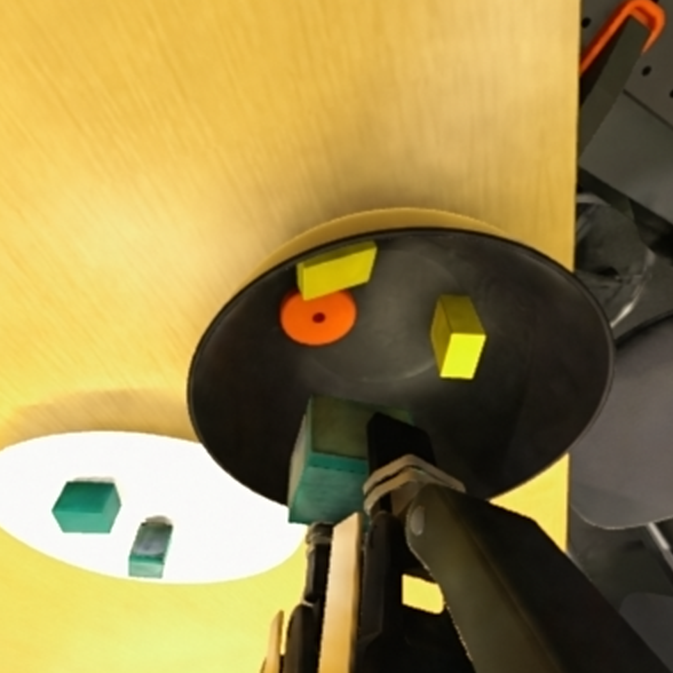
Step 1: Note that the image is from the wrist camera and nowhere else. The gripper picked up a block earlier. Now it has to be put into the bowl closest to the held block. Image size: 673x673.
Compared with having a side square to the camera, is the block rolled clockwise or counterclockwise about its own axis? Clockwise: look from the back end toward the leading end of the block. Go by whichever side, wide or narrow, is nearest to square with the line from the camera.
Clockwise

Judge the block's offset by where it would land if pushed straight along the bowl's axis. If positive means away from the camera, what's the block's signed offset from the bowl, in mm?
-3.5 mm

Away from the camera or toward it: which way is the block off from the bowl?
toward

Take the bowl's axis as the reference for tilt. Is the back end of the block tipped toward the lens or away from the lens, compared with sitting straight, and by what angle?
Toward the lens, 7°

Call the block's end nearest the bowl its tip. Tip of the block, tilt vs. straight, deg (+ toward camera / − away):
-7°

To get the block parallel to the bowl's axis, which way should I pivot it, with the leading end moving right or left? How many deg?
Right, 2 degrees

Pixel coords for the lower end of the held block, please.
(348, 435)

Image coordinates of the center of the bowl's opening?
(399, 416)

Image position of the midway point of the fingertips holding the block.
(367, 461)

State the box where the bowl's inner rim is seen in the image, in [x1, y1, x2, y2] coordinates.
[194, 236, 607, 518]

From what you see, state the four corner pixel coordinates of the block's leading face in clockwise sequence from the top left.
(311, 391), (410, 409), (379, 474), (289, 461)

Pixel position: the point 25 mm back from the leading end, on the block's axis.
(353, 492)

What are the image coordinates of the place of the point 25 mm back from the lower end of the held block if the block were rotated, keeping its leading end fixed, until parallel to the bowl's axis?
(351, 497)

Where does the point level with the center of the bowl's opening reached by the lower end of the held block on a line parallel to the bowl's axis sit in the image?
(347, 417)
